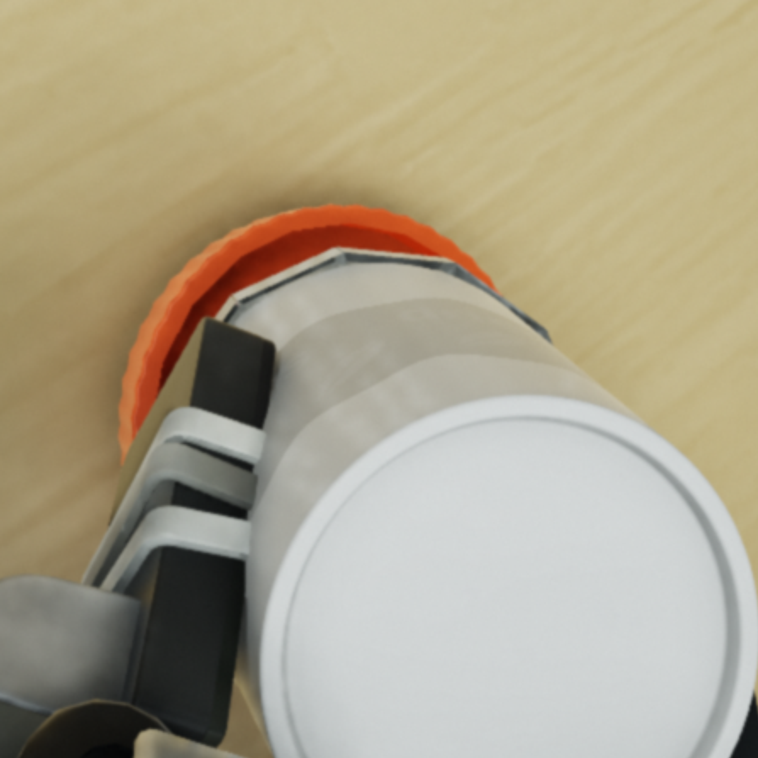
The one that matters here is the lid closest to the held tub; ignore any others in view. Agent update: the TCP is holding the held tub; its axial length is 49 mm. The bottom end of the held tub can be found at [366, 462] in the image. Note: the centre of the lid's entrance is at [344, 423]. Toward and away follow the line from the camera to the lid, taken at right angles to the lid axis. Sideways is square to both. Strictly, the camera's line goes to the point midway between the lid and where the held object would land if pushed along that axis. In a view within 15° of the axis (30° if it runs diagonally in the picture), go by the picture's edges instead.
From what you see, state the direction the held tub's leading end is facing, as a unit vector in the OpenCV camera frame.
[-0.16, -0.03, 0.99]
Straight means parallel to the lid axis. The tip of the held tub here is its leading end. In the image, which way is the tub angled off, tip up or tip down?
Tip up
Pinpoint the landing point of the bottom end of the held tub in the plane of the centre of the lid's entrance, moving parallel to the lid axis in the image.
[303, 436]
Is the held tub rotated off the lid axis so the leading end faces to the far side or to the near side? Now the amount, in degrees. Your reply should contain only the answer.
Far side, 8°
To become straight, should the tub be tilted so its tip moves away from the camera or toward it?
It should be tilted so its tip moves toward the camera.
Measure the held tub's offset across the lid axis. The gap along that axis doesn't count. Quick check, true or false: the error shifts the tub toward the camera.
True
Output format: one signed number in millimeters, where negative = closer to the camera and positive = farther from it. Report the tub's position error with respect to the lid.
-4
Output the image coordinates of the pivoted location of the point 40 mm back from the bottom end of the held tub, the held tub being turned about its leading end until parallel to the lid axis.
[570, 544]
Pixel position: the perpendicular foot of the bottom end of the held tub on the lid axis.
[411, 446]
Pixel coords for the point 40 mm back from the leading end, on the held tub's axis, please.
[478, 603]
